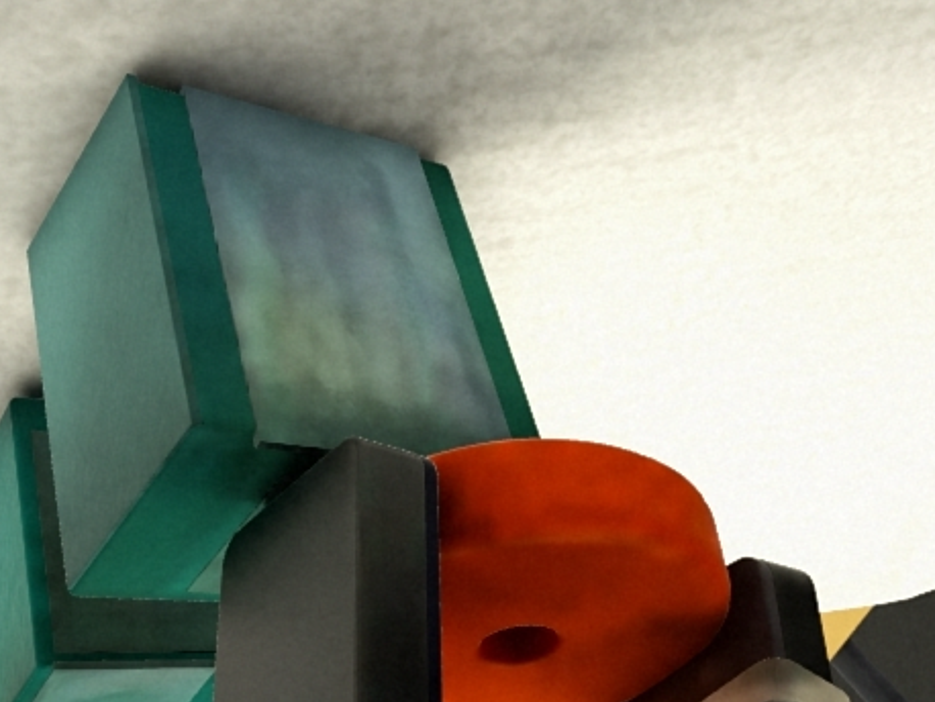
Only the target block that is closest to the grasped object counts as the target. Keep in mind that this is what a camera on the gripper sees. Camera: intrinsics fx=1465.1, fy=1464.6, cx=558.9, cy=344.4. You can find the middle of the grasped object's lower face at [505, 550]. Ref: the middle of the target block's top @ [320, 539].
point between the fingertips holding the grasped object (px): [530, 550]
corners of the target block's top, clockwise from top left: [200, 432], [559, 474], [410, 619], [69, 607]
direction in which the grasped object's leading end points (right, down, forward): [-0.15, -0.78, 0.61]
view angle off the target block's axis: 62°
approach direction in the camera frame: [-0.29, -0.79, 0.54]
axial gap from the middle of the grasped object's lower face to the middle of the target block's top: 5.5 mm
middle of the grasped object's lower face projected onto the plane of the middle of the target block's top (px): [489, 496]
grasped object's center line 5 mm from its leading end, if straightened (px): [521, 601]
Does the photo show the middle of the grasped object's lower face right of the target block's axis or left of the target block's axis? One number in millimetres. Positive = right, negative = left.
+15.1
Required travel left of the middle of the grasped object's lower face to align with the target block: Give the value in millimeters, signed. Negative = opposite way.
+15.1
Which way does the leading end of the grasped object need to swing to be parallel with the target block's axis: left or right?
left
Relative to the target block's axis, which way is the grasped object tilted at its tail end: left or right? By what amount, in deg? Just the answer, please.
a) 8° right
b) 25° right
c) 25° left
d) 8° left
d
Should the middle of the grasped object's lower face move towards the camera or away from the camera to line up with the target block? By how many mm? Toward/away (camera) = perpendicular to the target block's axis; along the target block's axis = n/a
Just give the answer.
0.8 mm towards
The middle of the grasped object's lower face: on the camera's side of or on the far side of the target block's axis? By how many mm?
0.8 mm to the far side
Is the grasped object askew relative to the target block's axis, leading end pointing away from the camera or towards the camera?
away
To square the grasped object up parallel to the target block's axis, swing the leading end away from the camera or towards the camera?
towards
